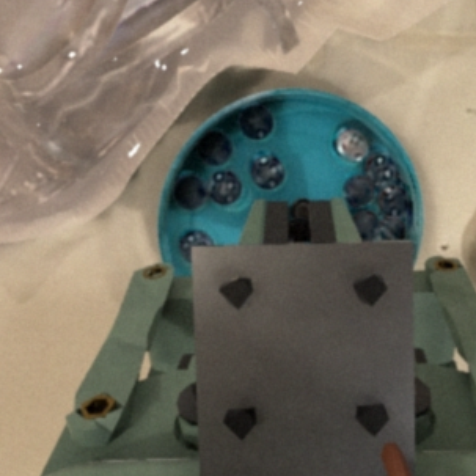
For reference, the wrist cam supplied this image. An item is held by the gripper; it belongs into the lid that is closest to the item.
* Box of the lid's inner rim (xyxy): [163, 94, 419, 352]
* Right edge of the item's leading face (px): (317, 233)

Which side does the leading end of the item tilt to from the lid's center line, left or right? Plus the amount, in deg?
Unclear from this view: somewhere between 11.0° left and 29.0° right. I'd look again from closer, or from another side.
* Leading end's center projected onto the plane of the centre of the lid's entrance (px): (296, 229)
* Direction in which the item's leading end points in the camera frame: [-0.03, -0.54, 0.84]

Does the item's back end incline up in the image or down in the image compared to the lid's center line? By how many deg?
Can't tell exactly from this view: somewhere between 7.0° down and 46.0° down. A closer look or another angle would help.
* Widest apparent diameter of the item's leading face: 36 px
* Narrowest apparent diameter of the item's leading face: 30 px
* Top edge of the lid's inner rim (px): (298, 93)
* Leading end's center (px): (299, 232)
